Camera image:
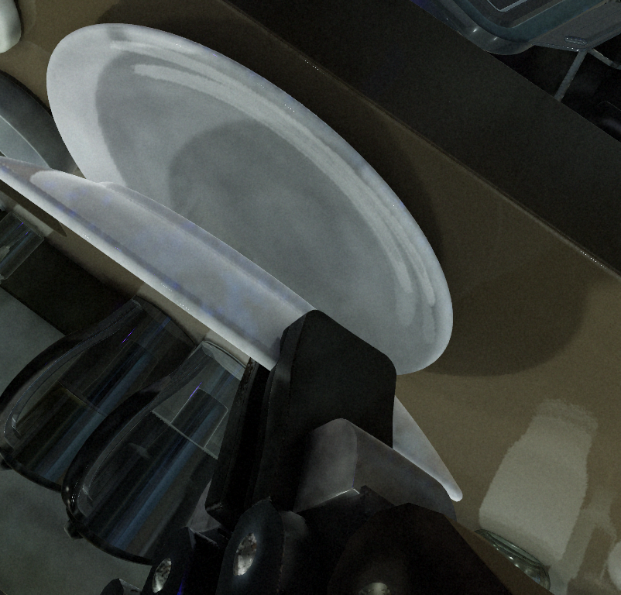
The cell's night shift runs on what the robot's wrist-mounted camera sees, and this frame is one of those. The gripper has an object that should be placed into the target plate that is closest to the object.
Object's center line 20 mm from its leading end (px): (212, 328)
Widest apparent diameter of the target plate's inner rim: 470 px
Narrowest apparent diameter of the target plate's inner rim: 192 px
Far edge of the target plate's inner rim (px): (198, 291)

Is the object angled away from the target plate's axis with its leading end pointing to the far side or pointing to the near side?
Near side
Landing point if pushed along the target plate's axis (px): (263, 258)
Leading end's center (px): (240, 289)
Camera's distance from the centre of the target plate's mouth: 19.7 cm
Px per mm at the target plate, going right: 2.1
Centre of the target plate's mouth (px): (224, 248)
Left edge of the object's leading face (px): (105, 192)

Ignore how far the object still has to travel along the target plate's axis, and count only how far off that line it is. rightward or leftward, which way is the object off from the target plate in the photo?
rightward

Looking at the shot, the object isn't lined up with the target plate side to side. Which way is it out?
Right
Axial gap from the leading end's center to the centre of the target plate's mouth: 17 mm

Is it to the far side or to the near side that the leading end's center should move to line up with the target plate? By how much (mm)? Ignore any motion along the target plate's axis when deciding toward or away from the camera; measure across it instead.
Far side, 18 mm

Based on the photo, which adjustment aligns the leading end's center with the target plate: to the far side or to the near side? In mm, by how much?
Far side, 18 mm
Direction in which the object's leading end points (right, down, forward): [0.58, -0.81, 0.08]
